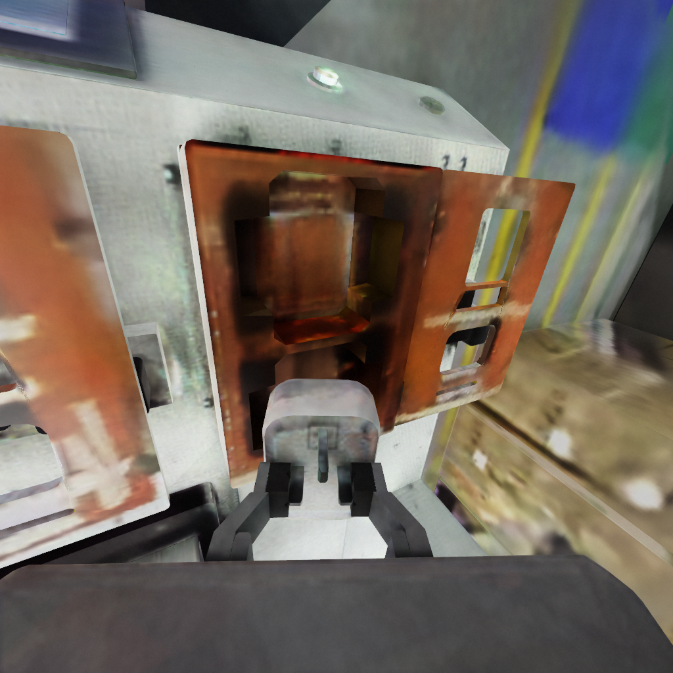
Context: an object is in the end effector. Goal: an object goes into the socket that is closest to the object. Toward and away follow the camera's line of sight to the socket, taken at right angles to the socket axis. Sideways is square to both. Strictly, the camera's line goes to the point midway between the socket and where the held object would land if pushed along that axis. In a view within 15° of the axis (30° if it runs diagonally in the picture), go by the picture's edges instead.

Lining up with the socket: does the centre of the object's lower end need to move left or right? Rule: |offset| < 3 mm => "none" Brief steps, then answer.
Leading end at [319, 430], socket at [321, 403]
Gap along the axis ≈ 21.4 mm
Pushed straight in, it lands at [305, 408]
Its miss has a component of 16.0 px left
Scale that way ≈ 1.57 px/mm
Offset = 16.0 / 1.57 = 10.2 mm
Answer: Right

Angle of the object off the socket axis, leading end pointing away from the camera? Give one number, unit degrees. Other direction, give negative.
11

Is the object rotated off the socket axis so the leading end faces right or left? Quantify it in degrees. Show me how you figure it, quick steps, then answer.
Leading end at [319, 430]
50 mm back along its center line: [320, 514]
If it were straight, that would be at [365, 503]
The difference has a component of 43.5 px left
At about 2.31 px/mm, that's 43.5 / 2.31 = 18.8 mm
Its tail end leans asin(18.8 / 50) = 22° that way, so its leading end points right
Answer: Right, 22°
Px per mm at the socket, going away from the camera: 1.1
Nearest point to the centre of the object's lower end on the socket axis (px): [336, 424]
